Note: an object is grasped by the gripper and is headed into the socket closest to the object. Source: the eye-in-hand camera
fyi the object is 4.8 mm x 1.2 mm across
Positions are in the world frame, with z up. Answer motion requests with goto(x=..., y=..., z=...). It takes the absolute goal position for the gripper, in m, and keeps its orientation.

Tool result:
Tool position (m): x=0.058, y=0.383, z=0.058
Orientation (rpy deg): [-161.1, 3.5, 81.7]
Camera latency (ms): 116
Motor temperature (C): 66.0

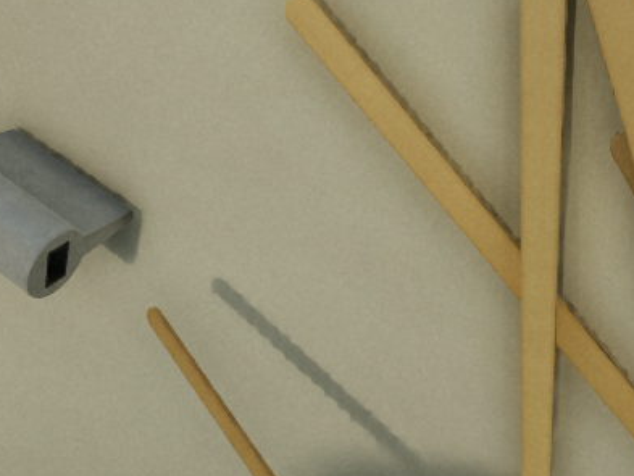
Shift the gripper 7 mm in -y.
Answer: goto(x=0.058, y=0.376, z=0.058)

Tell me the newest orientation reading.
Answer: [-161.1, 3.5, 81.7]
